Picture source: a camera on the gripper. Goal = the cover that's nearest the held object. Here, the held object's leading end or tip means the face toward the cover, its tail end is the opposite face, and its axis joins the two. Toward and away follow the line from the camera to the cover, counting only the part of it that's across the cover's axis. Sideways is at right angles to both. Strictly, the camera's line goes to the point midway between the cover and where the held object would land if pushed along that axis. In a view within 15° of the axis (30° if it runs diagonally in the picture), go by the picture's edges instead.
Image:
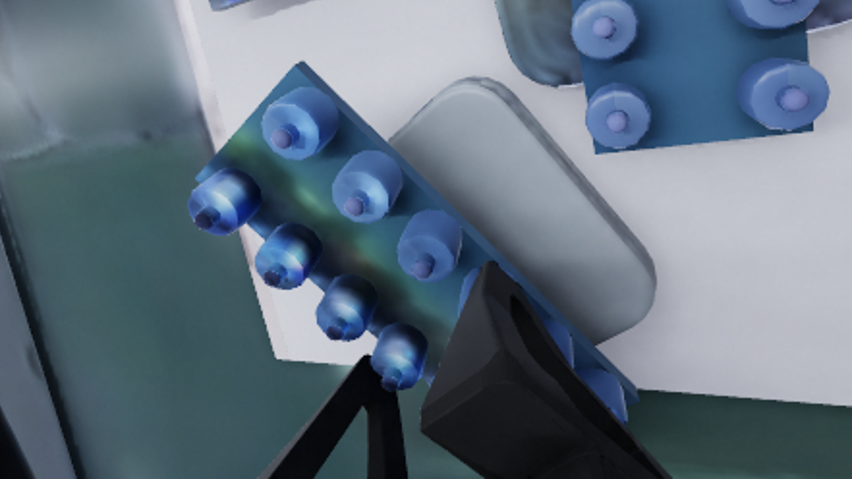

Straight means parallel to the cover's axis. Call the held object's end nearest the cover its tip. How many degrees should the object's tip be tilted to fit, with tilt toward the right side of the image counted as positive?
12.2°
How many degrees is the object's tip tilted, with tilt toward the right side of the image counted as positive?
-12.2°
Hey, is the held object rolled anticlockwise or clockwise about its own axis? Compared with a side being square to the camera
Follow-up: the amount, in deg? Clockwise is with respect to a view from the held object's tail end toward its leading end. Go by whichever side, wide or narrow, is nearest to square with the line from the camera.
clockwise, 30.0°
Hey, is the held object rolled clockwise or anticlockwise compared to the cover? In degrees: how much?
clockwise, 0.7°
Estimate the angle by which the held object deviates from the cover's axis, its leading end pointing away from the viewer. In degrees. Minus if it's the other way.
-3.5
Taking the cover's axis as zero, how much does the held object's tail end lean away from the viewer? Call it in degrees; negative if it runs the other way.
3.5
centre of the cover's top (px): (462, 260)
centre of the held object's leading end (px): (422, 279)
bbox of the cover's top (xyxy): [296, 63, 678, 419]
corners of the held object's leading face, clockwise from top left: (304, 58), (636, 387), (510, 442), (205, 170)
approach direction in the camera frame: [0.33, -0.23, 0.91]
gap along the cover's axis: 24.5 mm
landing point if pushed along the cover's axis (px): (445, 249)
